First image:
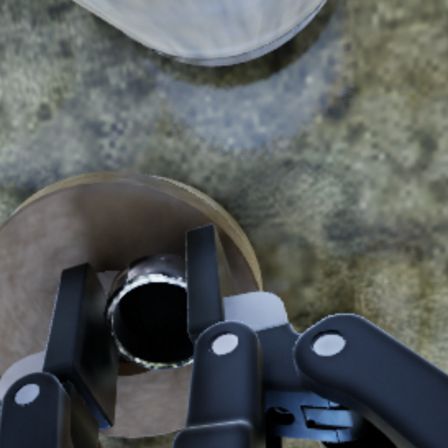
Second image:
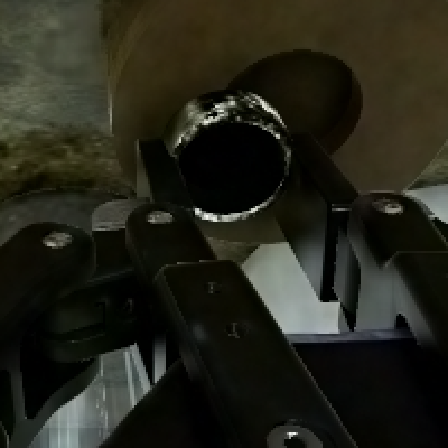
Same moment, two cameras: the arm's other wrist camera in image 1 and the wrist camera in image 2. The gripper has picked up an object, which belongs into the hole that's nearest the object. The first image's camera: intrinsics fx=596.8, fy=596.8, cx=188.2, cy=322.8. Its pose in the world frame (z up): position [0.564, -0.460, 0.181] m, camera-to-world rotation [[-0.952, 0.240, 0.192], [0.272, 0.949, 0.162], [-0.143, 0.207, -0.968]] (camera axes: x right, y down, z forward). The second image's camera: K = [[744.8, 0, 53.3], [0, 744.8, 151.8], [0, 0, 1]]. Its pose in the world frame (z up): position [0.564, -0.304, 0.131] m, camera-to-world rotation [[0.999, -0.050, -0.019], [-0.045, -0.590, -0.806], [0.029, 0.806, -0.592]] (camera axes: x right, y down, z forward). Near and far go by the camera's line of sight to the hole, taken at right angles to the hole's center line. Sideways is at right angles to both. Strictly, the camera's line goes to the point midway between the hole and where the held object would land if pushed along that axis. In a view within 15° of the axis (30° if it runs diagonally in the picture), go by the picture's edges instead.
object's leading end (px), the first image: (162,301)
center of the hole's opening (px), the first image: (117,326)
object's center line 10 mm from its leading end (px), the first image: (160,322)
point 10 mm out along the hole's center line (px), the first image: (111,345)
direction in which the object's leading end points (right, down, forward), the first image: [0.01, -0.54, 0.84]
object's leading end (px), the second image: (221,143)
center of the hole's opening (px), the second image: (287,115)
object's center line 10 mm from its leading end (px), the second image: (230,167)
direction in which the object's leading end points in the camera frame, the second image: [0.01, -0.53, 0.85]
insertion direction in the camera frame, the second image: [-0.01, -0.58, 0.82]
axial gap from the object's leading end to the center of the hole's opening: 2.7 mm
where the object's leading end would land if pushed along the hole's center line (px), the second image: (219,136)
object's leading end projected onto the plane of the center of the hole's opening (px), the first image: (163,297)
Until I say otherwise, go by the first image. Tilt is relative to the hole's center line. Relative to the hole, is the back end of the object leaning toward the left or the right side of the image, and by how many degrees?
Toward the right side, 3 degrees
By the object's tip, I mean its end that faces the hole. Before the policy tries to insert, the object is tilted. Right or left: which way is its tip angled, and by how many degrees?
Left, 3 degrees
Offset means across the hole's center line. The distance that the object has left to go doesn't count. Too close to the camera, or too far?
Too close.
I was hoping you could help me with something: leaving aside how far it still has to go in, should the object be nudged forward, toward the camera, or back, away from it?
back
